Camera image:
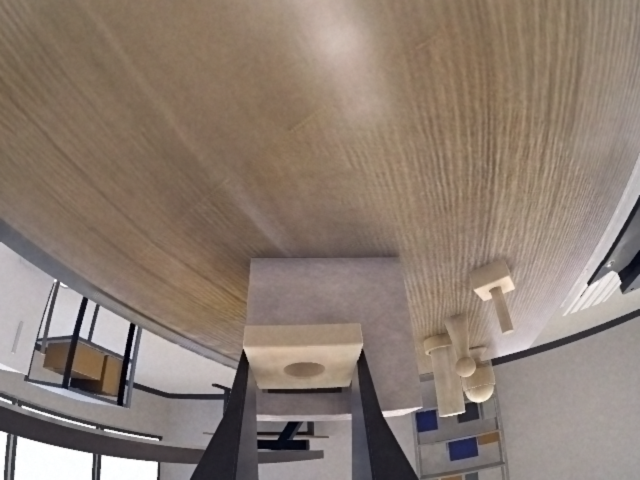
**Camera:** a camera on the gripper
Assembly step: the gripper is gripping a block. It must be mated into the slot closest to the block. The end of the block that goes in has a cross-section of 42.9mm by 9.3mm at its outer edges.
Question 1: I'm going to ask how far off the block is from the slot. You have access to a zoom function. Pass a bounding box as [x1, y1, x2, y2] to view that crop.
[220, 310, 380, 470]
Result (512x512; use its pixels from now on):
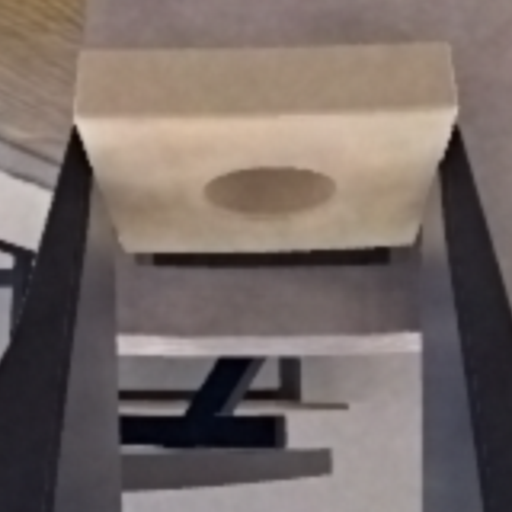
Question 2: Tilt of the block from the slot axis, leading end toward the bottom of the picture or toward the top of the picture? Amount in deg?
down, 9°
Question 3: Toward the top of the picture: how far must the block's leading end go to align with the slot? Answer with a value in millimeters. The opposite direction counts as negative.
0.5
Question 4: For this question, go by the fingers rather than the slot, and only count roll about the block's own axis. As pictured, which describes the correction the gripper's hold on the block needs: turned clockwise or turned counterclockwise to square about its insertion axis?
It needs to be turned clockwise.
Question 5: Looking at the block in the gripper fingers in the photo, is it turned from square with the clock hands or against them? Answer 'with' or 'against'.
against
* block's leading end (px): (268, 224)
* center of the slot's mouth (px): (271, 237)
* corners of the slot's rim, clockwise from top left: (136, 207), (405, 204), (409, 263), (134, 266)
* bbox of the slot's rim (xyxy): [134, 204, 409, 266]
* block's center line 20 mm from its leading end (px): (268, 171)
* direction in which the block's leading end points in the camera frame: [-0.04, 0.71, 0.71]
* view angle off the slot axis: 11°
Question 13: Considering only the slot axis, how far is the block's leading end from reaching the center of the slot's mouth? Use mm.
Hard to tell from nearly end-on: roughly 0 to 17 mm. A look from the side would help.
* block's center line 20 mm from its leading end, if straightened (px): (268, 194)
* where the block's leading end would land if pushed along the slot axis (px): (268, 240)
